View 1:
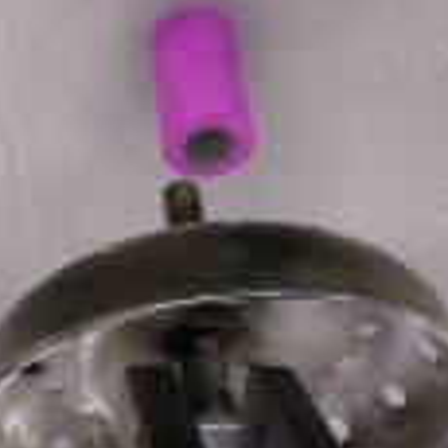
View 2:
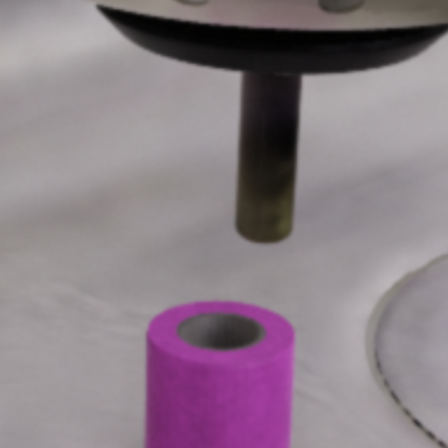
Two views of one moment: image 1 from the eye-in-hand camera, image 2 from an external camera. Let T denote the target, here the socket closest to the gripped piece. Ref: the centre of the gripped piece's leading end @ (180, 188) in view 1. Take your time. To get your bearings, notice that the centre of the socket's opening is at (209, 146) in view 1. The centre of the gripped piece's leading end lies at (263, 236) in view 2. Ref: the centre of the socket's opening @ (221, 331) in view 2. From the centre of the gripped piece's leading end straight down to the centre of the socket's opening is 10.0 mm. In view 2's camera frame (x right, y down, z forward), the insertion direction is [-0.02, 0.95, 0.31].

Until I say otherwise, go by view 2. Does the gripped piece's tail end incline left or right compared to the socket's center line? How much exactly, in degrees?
right, 1 deg
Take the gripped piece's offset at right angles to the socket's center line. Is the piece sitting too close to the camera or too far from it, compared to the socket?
Too far
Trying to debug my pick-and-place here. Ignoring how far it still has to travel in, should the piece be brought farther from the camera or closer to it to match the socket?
Closer
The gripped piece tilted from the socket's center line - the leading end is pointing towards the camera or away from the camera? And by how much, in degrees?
0 deg
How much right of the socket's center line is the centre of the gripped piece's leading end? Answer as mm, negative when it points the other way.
4.4
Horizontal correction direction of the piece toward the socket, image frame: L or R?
L
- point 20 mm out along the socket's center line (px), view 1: (223, 233)
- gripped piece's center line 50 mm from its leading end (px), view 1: (214, 436)
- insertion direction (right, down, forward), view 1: [-0.04, -0.87, 0.50]
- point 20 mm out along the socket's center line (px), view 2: (226, 166)
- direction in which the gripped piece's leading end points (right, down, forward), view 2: [-0.03, 0.95, 0.32]
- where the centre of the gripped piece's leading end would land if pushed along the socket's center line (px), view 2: (260, 315)
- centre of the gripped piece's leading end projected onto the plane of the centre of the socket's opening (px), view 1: (174, 146)
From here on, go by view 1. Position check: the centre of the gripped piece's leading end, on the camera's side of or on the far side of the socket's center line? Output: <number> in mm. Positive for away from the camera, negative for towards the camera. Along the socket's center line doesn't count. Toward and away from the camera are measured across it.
-1.7
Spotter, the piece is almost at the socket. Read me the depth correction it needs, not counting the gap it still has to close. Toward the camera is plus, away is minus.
-1.7 mm
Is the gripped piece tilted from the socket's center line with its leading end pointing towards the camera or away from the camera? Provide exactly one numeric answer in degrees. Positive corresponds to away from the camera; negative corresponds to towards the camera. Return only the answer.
1
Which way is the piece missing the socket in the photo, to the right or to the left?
It's missing it to the left.
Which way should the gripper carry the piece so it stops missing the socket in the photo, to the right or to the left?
It should carry it to the right.
